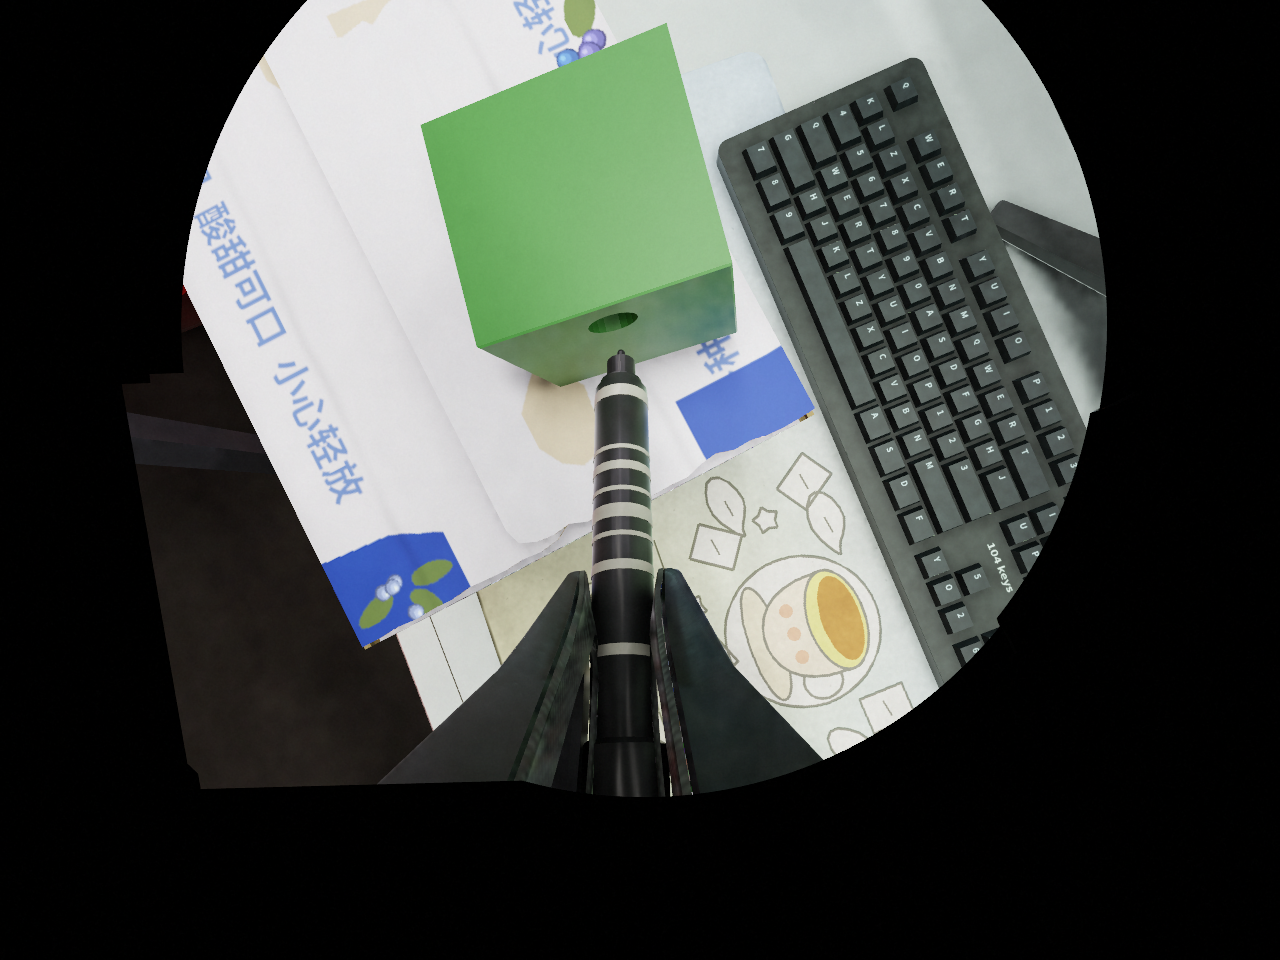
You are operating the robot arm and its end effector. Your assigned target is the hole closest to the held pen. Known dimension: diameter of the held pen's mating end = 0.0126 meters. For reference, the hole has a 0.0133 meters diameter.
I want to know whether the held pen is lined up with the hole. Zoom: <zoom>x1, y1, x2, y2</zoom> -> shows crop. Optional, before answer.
<zoom>470, 220, 780, 530</zoom>
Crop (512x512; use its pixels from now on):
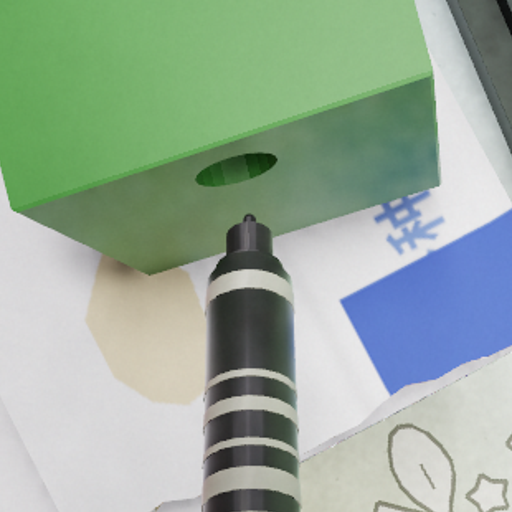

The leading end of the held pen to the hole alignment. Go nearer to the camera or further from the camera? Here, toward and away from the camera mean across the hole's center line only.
further

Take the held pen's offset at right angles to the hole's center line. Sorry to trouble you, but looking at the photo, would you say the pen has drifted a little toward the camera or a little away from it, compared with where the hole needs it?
toward

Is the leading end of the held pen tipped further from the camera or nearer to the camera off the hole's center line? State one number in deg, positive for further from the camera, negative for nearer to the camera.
27

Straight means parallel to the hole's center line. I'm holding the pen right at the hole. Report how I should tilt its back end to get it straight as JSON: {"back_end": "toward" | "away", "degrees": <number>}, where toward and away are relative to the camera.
{"back_end": "away", "degrees": 27}

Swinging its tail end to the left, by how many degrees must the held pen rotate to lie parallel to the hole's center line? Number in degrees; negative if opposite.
-11

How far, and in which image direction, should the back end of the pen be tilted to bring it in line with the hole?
11° to the right
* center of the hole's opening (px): [236, 170]
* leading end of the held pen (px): [249, 215]
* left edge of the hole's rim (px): [195, 181]
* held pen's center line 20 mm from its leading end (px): [250, 325]
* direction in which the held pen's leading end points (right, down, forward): [-0.02, -0.88, 0.48]
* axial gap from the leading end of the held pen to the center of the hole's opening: 9.3 mm
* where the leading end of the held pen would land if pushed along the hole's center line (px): [233, 156]
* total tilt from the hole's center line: 29 deg
